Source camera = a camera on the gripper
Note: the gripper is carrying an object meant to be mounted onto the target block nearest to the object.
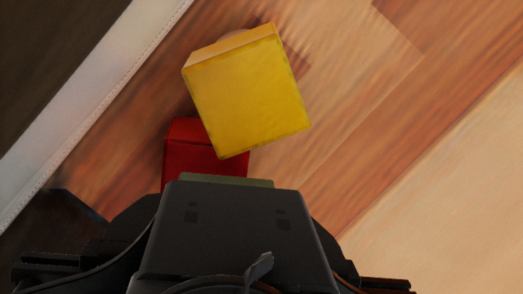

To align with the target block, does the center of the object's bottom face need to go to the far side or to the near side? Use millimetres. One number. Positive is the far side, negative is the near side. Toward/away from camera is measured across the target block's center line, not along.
-2
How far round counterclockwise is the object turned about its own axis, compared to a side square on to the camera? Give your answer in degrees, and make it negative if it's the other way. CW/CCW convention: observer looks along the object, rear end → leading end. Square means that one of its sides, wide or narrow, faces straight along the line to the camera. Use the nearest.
-3
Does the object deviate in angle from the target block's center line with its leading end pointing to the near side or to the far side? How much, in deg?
0°
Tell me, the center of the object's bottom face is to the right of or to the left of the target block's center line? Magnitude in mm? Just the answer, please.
right, 8 mm
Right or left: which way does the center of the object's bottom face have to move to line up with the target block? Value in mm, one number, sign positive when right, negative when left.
-8
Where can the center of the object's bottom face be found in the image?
(223, 217)
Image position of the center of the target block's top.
(203, 182)
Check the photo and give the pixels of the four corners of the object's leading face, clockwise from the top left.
(179, 171), (274, 179), (263, 261), (174, 254)
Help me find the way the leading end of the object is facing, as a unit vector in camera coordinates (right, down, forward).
[-0.04, -0.33, 0.94]
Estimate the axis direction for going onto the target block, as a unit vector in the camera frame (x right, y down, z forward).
[-0.04, -0.33, 0.94]
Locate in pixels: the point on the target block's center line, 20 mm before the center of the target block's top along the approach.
(199, 206)
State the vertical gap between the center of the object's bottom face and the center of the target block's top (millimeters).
22 mm
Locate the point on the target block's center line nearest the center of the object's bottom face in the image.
(199, 210)
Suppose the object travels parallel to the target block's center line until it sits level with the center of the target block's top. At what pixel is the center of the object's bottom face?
(224, 189)
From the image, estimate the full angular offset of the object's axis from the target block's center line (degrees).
0°
